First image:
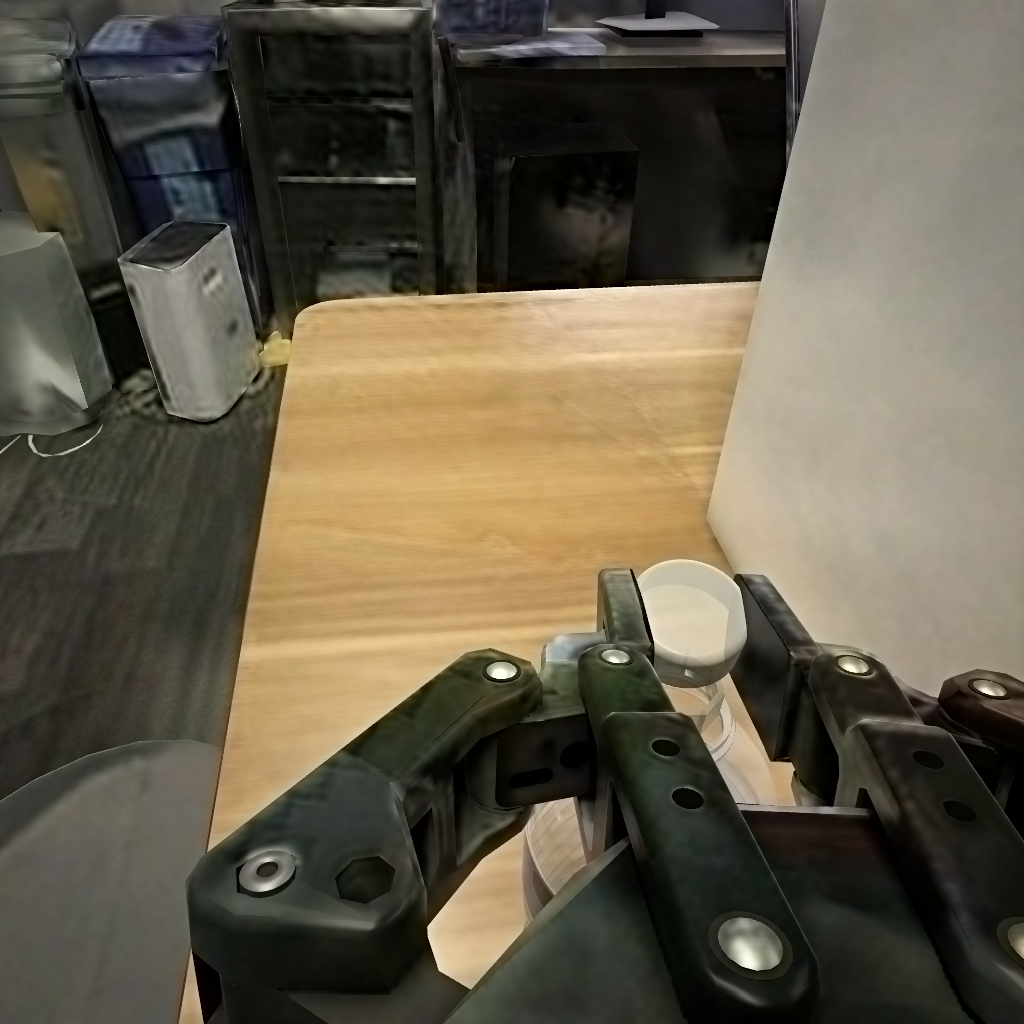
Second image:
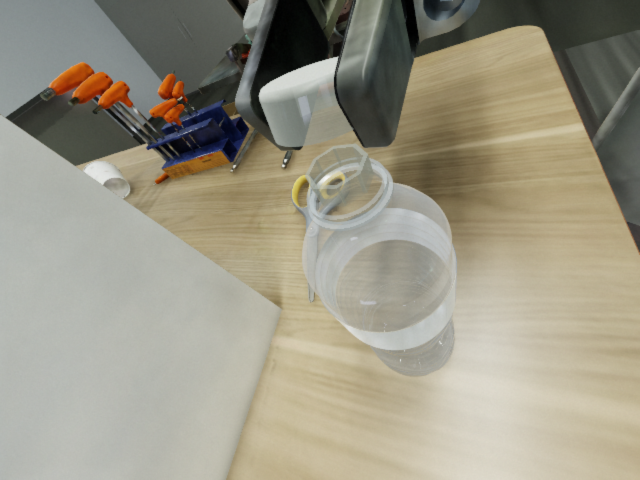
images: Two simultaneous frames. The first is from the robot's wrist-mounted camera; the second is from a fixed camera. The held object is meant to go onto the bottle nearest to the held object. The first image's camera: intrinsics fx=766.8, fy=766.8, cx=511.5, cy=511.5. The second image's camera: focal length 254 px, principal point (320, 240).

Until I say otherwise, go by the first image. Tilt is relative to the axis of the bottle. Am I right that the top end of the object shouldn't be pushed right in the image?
Yes
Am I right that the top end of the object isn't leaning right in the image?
No
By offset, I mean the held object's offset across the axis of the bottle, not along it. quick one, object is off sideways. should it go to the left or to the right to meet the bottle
to the right
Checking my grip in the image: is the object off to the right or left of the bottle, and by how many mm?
Left, 2.2 mm
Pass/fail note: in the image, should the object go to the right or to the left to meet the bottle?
To the right
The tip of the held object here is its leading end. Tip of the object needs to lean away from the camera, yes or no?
No
